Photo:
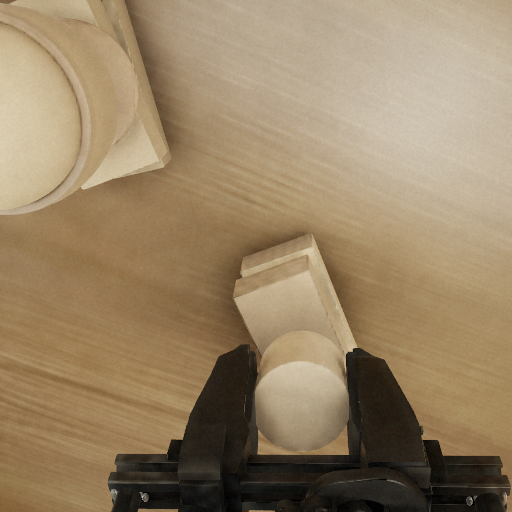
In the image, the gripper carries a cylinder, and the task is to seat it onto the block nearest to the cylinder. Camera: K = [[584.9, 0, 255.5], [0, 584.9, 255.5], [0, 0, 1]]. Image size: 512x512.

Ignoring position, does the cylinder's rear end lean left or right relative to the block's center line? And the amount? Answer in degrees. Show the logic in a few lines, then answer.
Leading end at (302, 369)
30 mm back along its center line: (301, 405)
If it were straight, that would be at (303, 426)
The difference has a component of 1.4 px left
At about 3.4 px/mm, that's 1.4 / 3.4 = 0.4 mm
Its rear end leans asin(0.4 / 30) = 1° that way, so its leading end points right
Answer: 1 degree left
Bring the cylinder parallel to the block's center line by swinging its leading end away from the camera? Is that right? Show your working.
If it were straight, the cylinder would be seen about 34° from end-on
It's seen about 20° from end-on
Its rear end leans 34 - 20 = 14° towards the camera, so its leading end points away from the camera
Answer: No
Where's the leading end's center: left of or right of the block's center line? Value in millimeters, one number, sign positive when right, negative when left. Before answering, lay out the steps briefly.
Leading end at (302, 369), block at (300, 351)
Gap along the axis ≈ 16.5 mm
Pushed straight on, it lands at (301, 344)
Its miss has a component of 0.9 px right
Scale that way ≈ 2.7 px/mm
Offset = 0.9 / 2.7 = 0.3 mm
Answer: 0.3
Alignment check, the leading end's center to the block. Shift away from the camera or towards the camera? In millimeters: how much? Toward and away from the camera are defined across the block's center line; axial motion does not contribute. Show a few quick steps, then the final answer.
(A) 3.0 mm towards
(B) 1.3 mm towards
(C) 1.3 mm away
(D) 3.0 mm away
Leading end at (302, 369), block at (300, 351)
Gap along the axis ≈ 16.5 mm
Pushed straight on, it lands at (301, 344)
Its miss has a component of 7.0 px towards the camera
Scale that way ≈ 2.33 px/mm
Offset = 7.0 / 2.33 = 3.0 mm
Answer: D
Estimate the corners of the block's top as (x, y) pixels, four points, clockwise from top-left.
(231, 297), (309, 269), (365, 402), (292, 424)
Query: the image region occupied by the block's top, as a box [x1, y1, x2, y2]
[231, 269, 365, 424]
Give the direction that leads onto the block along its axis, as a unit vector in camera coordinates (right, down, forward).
[0.06, -0.38, 0.92]
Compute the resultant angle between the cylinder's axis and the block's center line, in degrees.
14
